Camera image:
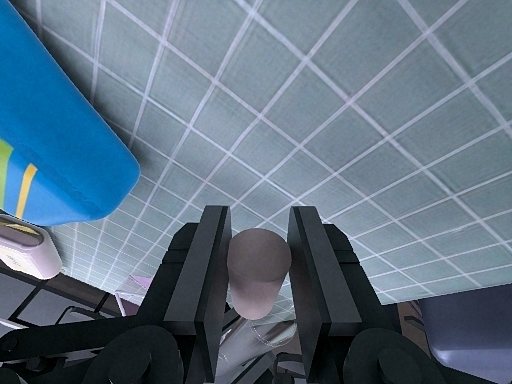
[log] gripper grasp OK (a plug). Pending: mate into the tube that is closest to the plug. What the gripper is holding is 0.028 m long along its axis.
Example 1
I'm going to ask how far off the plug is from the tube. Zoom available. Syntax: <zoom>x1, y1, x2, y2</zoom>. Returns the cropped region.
<zoom>160, 210, 330, 380</zoom>
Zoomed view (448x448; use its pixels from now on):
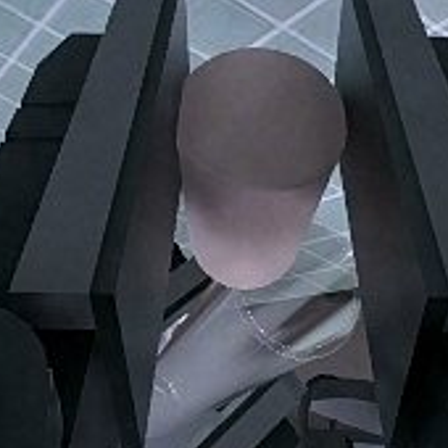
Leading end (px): (244, 233)
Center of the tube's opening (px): (299, 277)
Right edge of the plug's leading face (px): (299, 232)
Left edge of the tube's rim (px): (241, 274)
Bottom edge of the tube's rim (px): (302, 347)
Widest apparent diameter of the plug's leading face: 112 px
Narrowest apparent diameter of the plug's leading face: 108 px
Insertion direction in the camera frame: [-0.22, 0.63, 0.74]
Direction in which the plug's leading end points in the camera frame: [-0.08, 0.78, 0.62]
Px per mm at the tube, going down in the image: 7.8
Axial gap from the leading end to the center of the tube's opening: 4 mm
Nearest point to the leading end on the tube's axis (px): (307, 271)
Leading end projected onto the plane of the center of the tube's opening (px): (238, 240)

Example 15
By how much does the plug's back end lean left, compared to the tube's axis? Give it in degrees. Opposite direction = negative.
8.4

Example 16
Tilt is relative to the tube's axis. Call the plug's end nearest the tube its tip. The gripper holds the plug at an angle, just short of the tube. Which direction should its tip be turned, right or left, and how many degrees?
Left, 8.4 degrees

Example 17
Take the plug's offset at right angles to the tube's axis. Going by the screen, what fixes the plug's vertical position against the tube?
Bring it lower

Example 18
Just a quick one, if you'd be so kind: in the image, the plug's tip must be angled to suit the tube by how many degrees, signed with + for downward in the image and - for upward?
-10.9°
